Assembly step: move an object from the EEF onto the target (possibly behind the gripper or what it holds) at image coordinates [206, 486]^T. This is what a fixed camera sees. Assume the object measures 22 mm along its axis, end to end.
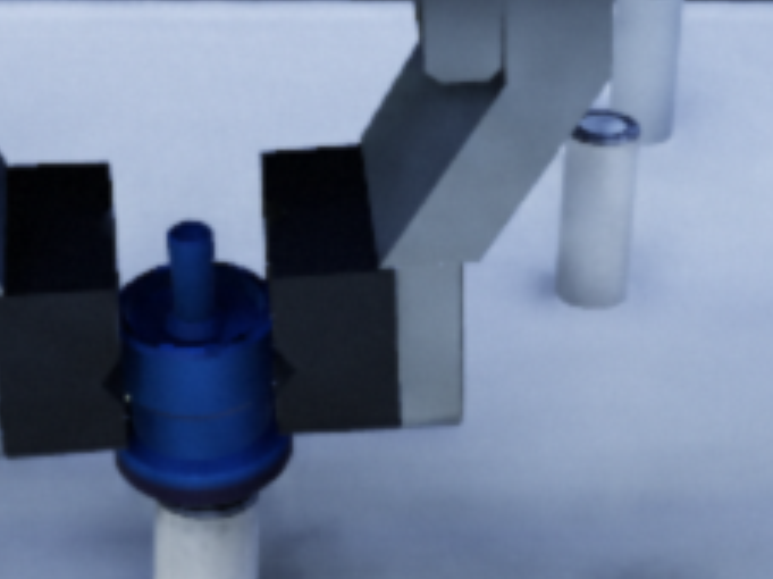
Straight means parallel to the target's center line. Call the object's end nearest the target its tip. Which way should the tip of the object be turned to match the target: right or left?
Left

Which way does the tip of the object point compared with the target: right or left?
Right
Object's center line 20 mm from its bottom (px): (191,250)

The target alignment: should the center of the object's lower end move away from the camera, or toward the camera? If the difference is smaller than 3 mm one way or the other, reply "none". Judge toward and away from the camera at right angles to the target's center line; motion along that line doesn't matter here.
none
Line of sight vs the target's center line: 58°

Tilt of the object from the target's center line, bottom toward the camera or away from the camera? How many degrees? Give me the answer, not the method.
Away, 8°

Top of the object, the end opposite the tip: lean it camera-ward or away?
Away
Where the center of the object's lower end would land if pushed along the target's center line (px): (203,488)
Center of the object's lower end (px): (204,453)
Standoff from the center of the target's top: 3.3 mm
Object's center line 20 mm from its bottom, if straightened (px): (206,232)
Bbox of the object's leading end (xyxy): [114, 398, 293, 510]
